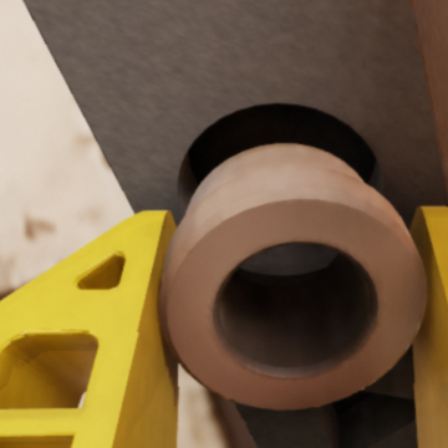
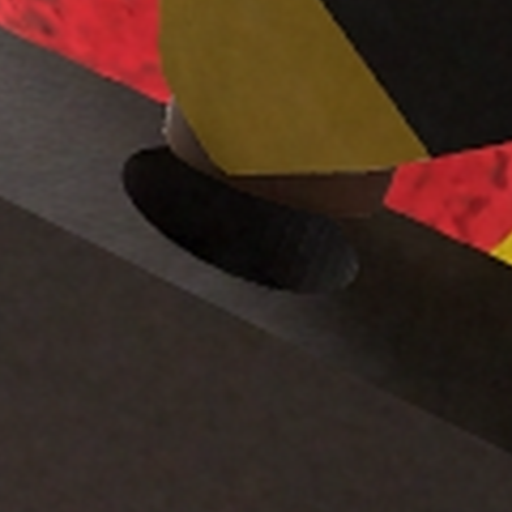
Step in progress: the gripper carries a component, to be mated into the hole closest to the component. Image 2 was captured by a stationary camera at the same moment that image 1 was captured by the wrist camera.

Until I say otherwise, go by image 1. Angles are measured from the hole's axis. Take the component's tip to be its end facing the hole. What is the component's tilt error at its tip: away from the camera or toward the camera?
The tip is off by 8° away from the camera.

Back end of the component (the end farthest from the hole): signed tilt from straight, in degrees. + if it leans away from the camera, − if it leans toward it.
-8°

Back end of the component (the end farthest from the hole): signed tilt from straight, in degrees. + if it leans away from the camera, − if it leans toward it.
-8°

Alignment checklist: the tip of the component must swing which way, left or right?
right

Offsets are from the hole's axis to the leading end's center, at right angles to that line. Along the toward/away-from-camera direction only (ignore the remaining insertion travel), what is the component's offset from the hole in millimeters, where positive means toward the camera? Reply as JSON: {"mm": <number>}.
{"mm": -2}
